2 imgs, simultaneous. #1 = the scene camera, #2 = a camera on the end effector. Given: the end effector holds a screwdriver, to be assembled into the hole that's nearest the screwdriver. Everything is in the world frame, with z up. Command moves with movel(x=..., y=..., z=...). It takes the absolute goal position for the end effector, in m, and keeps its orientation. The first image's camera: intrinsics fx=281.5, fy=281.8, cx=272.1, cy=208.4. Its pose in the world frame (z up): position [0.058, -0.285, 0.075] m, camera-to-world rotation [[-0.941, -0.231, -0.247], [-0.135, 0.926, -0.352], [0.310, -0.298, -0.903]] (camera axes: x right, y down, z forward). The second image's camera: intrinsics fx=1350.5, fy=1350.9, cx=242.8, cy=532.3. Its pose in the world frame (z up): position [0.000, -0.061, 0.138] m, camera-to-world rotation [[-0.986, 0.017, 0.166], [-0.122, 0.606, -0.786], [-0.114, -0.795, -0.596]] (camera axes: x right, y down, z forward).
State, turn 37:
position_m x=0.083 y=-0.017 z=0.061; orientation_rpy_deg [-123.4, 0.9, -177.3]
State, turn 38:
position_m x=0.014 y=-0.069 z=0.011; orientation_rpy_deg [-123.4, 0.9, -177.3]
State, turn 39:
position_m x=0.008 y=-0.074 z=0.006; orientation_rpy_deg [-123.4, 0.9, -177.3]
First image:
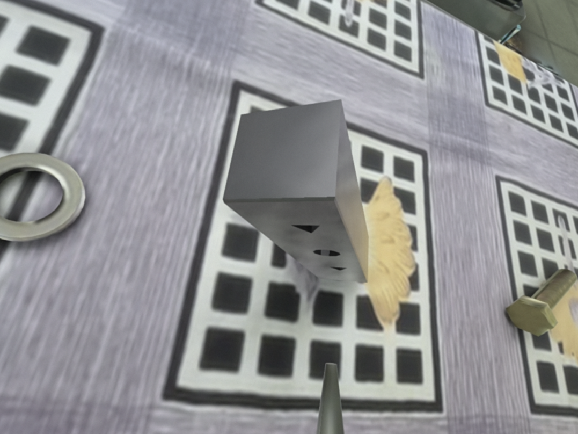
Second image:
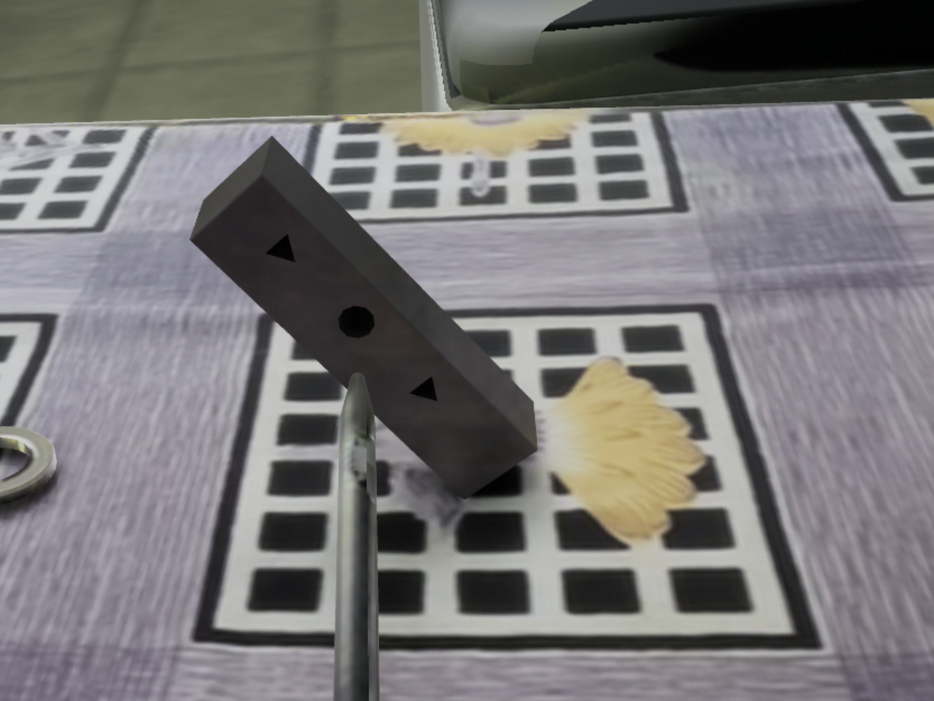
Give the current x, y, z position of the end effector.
x=0.008 y=-0.074 z=0.006
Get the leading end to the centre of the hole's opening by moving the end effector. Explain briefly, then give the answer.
Now at x=0.008 y=-0.074 z=0.006
Move by x=0.002 y=-0.026 z=-0.002
x: 0.008 + 0.002 = 0.010
y: -0.074 - 0.026 = -0.100
z: 0.006 - 0.002 = 0.004
Answer: movel(x=0.010, y=-0.100, z=0.004)
